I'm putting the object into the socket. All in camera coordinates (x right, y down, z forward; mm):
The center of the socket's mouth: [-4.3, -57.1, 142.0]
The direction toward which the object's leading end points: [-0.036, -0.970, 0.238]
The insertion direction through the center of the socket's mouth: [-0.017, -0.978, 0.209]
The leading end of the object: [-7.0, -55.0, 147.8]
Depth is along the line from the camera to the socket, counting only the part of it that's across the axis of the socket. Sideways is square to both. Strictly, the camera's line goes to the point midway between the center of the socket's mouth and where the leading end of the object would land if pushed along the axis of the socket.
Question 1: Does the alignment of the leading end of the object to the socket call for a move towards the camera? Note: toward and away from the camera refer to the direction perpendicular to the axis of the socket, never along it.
yes
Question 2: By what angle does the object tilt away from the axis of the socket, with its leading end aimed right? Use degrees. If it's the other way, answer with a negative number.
-1
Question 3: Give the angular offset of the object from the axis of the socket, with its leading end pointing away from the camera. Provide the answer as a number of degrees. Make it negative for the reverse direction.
2
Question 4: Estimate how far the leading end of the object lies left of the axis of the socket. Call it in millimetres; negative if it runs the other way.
2.6
